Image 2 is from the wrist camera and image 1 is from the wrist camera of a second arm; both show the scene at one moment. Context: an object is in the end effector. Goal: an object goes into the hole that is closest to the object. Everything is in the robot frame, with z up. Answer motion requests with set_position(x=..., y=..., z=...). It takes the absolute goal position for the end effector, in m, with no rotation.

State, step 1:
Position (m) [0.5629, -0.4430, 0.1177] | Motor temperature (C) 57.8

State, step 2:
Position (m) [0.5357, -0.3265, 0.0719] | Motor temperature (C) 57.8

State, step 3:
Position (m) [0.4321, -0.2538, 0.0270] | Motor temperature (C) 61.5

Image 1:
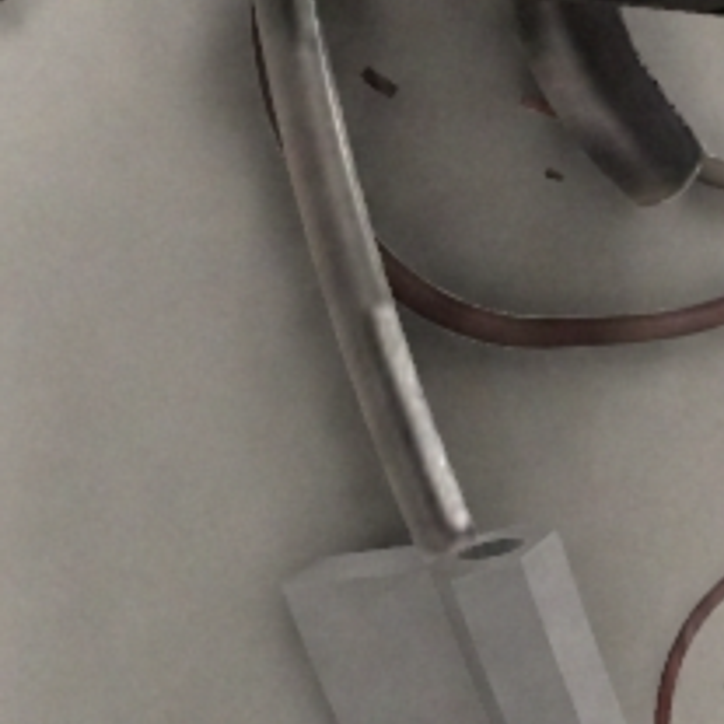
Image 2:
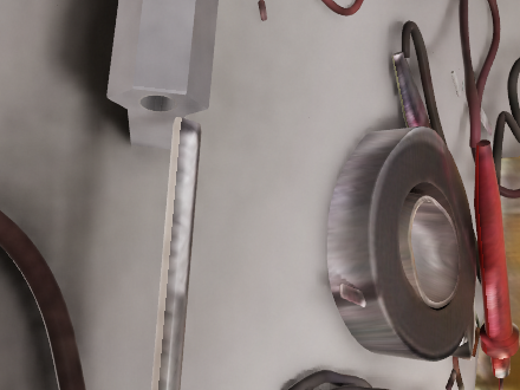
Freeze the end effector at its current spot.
set_position(x=0.4321, y=-0.2538, z=0.0270)
